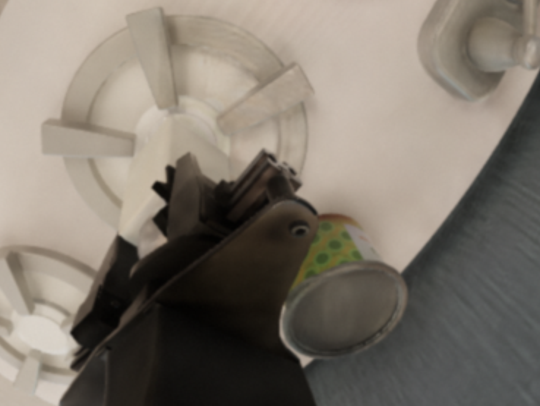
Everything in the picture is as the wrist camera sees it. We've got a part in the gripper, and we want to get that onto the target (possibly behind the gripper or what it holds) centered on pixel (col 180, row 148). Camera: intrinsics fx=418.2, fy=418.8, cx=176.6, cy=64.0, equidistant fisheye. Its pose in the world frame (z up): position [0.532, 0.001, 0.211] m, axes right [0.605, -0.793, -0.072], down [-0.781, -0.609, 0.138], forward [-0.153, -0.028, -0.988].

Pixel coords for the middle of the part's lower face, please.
(177, 163)

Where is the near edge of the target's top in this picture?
(187, 113)

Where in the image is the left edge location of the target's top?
(145, 141)

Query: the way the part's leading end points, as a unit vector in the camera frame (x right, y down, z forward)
[0.02, -0.21, 0.98]

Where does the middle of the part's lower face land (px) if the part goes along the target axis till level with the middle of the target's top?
(179, 152)

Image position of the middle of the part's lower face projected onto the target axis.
(178, 158)

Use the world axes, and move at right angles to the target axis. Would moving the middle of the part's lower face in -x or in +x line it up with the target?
+x

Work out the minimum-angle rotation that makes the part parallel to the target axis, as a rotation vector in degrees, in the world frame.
[-5, 2, 0]

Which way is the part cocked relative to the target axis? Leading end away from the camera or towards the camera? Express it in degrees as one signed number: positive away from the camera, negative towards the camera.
-3

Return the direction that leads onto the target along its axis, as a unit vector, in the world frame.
[0.00, 0.00, -1.00]

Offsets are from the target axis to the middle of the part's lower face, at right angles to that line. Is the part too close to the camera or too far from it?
Too far

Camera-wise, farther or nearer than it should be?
Farther
